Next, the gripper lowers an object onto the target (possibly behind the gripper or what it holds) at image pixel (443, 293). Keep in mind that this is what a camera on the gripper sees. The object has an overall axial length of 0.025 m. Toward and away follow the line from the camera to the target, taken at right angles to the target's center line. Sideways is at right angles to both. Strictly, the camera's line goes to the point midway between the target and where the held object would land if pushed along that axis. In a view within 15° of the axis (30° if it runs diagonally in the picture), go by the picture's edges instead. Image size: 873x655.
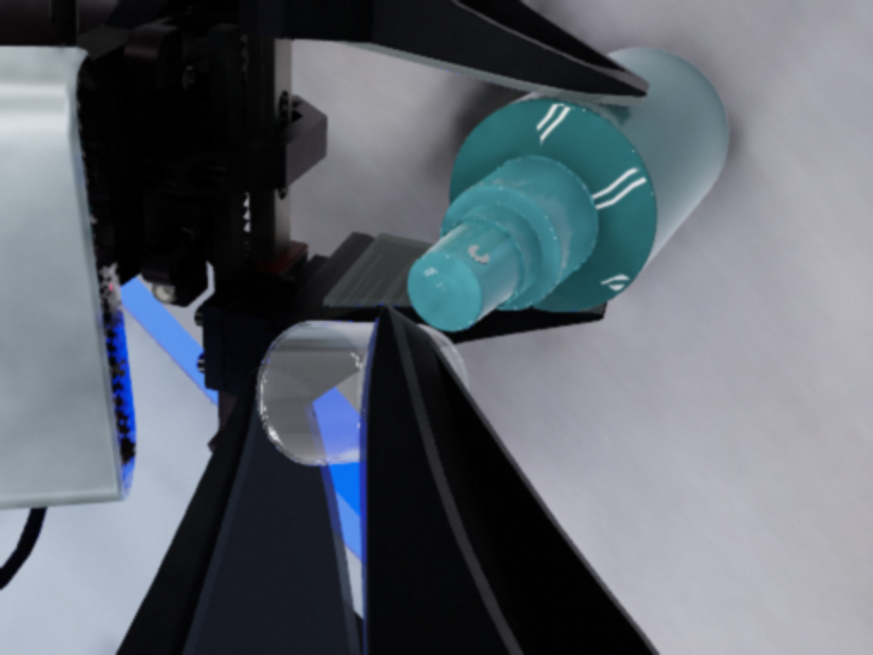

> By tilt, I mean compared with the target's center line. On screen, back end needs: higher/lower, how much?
Lower, 22°
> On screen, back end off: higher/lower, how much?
Higher, 22°
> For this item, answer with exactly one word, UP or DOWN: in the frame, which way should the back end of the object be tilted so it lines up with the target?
DOWN
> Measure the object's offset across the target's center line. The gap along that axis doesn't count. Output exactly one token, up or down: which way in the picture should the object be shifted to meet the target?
up
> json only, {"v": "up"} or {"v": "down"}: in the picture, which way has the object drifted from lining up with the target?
{"v": "down"}
